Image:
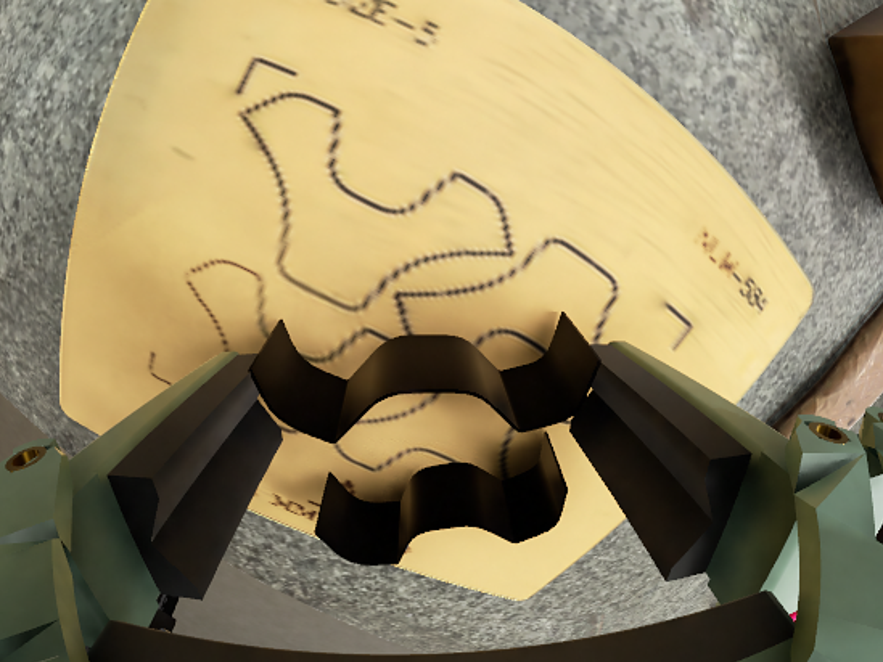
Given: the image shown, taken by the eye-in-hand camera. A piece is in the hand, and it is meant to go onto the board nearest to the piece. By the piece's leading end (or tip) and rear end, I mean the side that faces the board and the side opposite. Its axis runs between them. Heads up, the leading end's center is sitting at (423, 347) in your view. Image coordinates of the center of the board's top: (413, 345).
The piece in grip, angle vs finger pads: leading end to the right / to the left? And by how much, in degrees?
0°

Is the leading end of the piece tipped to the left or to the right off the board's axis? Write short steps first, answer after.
Leading end at (423, 347)
20 mm back along its center line: (426, 393)
If it were straight, that would be at (423, 391)
The difference has a component of 2.8 px to the right
At about 5.0 px/mm, that's 2.8 / 5.0 = 0.6 mm
Its rear end leans asin(0.6 / 20) = 2° that way, so its leading end points to the left
Final answer: left
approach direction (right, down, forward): [0.00, -0.52, 0.86]
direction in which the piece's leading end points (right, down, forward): [-0.02, -0.53, 0.85]
